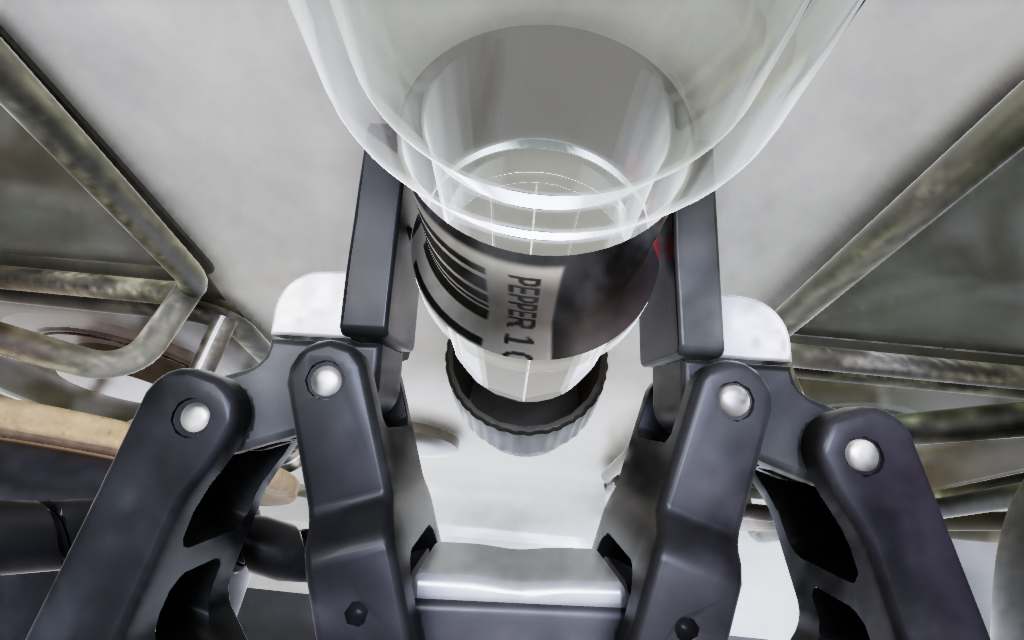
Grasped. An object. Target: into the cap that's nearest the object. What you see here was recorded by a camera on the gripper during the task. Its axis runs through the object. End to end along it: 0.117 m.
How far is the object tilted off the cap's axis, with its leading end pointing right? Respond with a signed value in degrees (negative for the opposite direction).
-1

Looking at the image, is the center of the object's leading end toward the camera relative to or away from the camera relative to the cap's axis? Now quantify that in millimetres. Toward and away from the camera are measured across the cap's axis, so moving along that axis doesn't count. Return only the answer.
away, 2.8 mm

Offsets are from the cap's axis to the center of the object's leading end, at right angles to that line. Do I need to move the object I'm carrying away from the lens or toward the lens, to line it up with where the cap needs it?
I need to move it toward the lens.

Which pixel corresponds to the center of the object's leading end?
[526, 331]

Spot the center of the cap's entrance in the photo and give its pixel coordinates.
[526, 353]

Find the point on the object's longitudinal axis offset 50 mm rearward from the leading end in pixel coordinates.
[538, 216]

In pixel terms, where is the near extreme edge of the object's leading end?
[523, 403]

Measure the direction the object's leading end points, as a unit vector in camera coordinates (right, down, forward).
[-0.01, 0.39, 0.92]

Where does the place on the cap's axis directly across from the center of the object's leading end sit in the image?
[526, 341]

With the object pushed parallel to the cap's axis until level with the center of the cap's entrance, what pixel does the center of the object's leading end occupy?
[526, 344]
